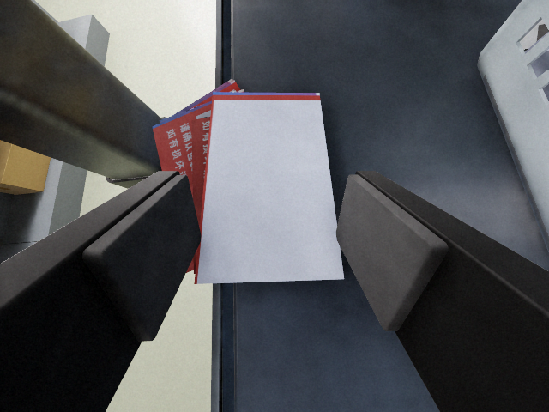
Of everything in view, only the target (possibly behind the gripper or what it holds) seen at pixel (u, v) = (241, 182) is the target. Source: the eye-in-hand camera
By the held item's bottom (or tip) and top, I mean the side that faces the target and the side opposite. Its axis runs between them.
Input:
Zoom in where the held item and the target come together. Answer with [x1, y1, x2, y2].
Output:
[120, 40, 440, 360]
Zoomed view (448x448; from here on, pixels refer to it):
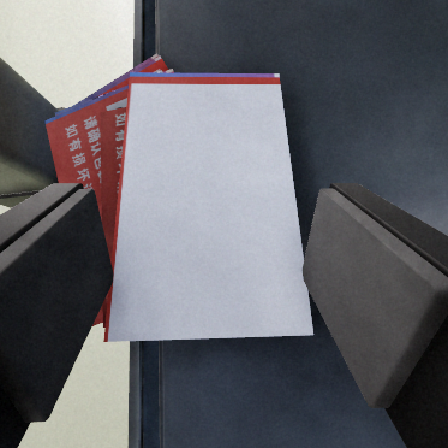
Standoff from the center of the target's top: 11.9 mm
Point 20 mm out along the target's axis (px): (148, 176)
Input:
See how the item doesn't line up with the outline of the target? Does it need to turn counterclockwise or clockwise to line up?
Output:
counterclockwise
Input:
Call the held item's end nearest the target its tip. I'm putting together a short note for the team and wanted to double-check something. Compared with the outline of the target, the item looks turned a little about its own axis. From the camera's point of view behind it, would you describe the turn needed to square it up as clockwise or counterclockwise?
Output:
Counterclockwise
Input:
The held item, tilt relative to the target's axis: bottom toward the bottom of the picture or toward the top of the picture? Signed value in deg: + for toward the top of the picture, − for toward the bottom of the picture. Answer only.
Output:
-6
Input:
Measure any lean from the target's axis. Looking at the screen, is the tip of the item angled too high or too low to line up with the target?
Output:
Too low
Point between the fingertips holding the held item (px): (209, 236)
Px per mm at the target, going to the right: 2.6
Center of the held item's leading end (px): (207, 183)
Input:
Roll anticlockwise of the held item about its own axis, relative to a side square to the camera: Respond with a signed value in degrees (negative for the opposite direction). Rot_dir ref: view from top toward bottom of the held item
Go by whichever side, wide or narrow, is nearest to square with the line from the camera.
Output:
+1
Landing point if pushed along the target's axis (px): (213, 196)
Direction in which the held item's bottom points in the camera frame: [-0.03, 0.31, 0.95]
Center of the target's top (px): (169, 199)
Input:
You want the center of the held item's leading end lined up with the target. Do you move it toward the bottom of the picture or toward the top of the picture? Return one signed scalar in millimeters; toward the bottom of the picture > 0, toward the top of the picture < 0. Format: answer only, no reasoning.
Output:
+0.4
